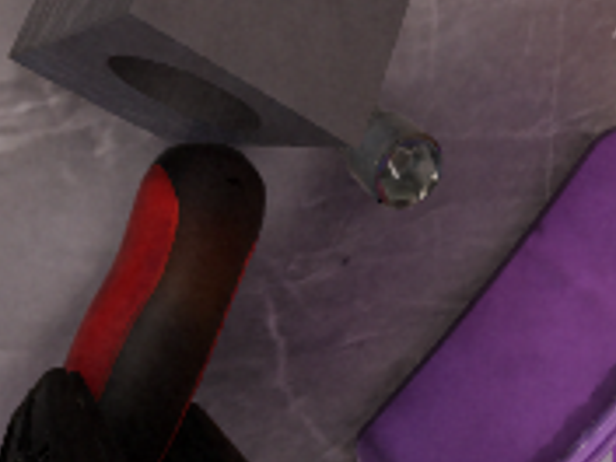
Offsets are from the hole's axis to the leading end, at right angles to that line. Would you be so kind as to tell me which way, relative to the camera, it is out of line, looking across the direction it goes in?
Away from the camera
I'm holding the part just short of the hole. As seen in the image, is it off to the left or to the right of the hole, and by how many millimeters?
To the right, 8.8 mm
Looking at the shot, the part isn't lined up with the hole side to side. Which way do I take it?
Left
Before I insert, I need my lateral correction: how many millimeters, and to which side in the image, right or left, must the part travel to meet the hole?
8.8 mm, left
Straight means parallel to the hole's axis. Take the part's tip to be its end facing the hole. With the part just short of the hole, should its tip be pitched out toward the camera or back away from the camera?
Out toward the camera
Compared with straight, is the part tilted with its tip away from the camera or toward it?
It's tilted with its tip away from the camera.
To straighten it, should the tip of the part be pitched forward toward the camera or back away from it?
The tip should be pitched forward toward the camera.
